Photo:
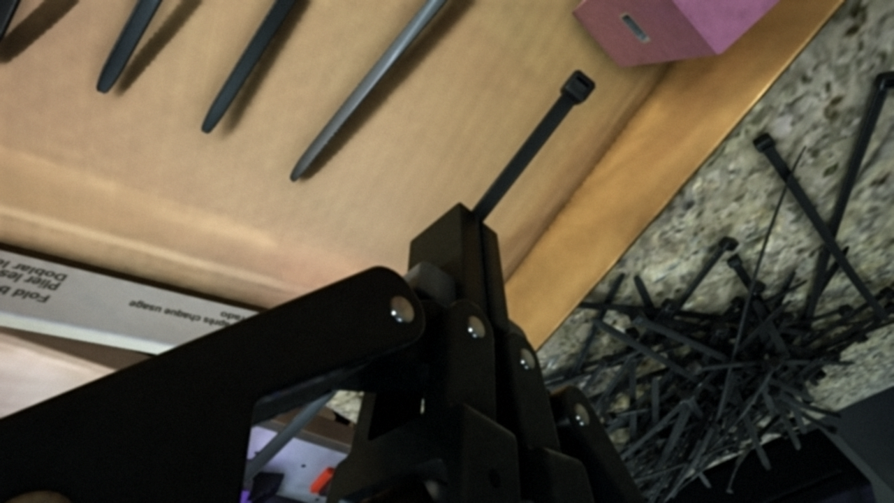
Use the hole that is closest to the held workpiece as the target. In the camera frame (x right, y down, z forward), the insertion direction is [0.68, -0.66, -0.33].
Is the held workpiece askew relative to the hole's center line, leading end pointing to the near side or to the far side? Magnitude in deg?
Far side, 11°

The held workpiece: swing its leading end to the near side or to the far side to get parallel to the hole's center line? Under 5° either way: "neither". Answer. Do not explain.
Near side

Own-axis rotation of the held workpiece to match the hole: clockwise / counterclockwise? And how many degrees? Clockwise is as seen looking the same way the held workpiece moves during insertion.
Clockwise, 4°

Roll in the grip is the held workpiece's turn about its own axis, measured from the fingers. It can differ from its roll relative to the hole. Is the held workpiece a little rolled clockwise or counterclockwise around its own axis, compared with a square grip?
Counterclockwise

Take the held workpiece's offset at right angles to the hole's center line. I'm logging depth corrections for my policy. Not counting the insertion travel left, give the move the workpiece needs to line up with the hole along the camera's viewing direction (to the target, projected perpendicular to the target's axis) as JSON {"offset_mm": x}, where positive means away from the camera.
{"offset_mm": 1.6}

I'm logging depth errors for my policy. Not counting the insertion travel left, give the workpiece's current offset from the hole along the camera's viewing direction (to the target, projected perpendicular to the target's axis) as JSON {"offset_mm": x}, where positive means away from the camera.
{"offset_mm": -1.6}

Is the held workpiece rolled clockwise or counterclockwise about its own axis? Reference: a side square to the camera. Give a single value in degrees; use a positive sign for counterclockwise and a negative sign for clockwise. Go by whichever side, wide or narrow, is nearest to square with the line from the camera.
-5

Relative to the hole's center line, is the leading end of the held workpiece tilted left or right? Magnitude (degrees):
Left, 4°

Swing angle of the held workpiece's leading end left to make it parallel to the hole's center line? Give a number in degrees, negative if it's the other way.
-4
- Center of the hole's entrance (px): (634, 28)
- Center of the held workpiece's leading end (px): (585, 77)
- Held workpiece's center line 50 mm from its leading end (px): (467, 216)
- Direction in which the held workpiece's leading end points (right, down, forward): [0.64, -0.75, -0.16]
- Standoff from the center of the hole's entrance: 16.8 mm
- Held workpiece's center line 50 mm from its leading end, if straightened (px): (460, 203)
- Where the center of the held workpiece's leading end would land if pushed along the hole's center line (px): (636, 26)
